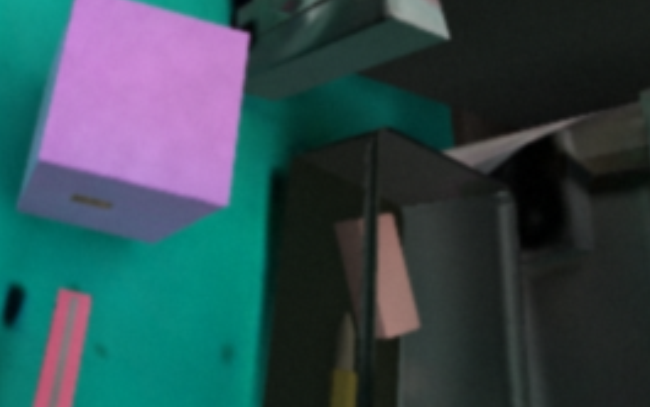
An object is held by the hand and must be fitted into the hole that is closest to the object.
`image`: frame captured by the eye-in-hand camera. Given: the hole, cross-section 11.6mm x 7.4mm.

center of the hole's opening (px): (91,201)
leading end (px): (75,294)
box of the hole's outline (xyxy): [71, 194, 111, 208]
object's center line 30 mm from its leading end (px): (54,394)
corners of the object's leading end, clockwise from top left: (59,287), (93,295), (90,301), (57,293)
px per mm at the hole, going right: 3.1
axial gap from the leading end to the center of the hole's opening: 30.0 mm
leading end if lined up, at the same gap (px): (73,294)
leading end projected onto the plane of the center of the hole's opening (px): (93,201)
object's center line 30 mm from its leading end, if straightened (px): (54,396)
